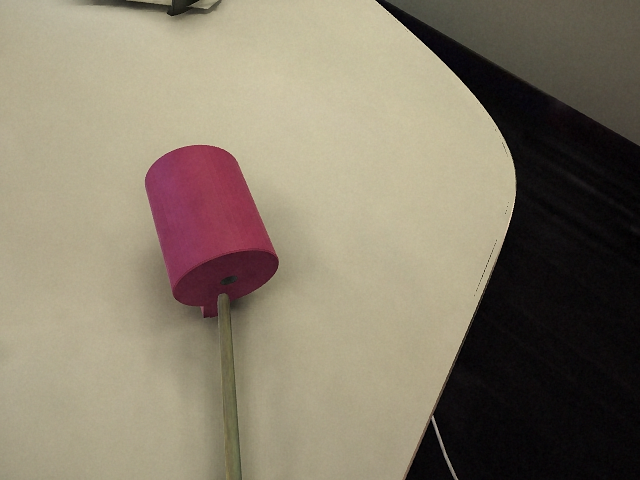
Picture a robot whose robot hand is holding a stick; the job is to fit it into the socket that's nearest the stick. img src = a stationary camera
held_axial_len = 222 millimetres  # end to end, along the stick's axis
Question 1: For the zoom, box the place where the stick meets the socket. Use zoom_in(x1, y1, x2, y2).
zoom_in(160, 250, 280, 370)
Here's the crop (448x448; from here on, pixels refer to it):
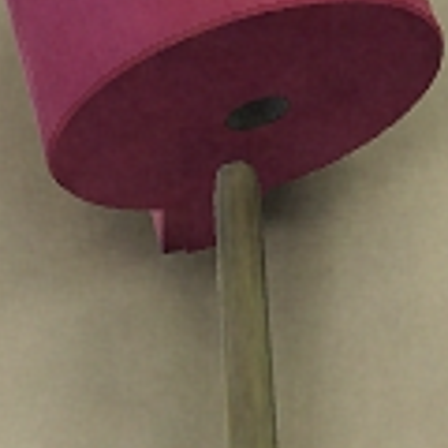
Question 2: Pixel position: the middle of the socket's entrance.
(257, 113)
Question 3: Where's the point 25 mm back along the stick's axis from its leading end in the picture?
(250, 410)
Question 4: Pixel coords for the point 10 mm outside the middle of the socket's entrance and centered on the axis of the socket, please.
(287, 199)
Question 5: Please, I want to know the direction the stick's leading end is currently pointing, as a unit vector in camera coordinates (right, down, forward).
[-0.18, -0.87, 0.46]
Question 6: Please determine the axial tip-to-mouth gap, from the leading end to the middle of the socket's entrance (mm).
2.4 mm
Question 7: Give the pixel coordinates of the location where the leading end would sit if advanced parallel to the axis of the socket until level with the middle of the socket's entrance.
(229, 146)
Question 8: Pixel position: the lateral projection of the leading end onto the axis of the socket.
(264, 133)
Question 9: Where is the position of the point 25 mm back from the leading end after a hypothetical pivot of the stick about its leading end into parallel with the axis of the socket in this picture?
(309, 392)
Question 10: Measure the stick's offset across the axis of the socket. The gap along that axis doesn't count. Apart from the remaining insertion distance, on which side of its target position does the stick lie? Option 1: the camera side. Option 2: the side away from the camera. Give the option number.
2
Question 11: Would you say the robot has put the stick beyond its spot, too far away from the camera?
Yes
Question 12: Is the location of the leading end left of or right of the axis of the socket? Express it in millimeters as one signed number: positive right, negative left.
-3.8
